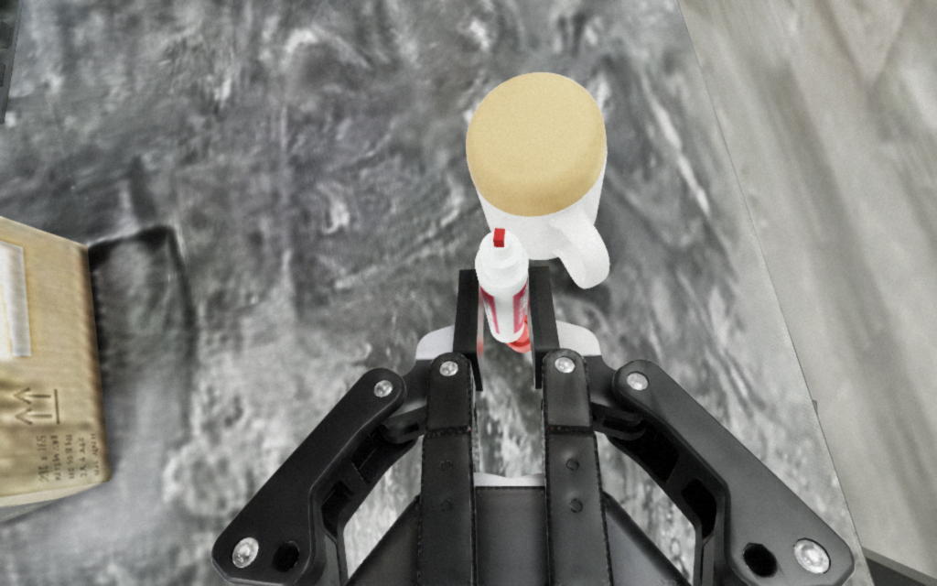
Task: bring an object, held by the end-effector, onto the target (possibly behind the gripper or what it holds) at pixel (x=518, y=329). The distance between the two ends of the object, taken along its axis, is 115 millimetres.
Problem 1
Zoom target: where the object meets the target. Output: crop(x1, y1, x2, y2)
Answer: crop(450, 270, 550, 370)
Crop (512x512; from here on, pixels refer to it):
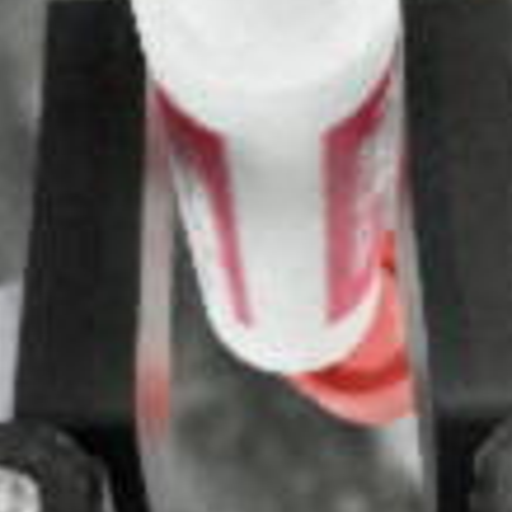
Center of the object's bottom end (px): [291, 289]
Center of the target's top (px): [351, 305]
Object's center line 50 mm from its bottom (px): [279, 150]
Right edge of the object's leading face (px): [377, 288]
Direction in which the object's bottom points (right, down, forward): [0.10, 0.29, 0.95]
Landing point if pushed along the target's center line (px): [292, 291]
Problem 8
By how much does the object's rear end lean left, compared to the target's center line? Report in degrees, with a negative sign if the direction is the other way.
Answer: -5
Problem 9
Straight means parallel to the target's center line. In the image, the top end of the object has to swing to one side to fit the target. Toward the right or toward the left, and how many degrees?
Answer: Toward the left, 5°
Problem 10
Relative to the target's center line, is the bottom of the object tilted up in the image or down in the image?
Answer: Down
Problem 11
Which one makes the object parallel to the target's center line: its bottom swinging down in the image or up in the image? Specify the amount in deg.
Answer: Up, 3 degrees
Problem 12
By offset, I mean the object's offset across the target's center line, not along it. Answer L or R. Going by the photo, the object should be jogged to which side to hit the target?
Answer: R
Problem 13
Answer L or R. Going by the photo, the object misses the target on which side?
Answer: L
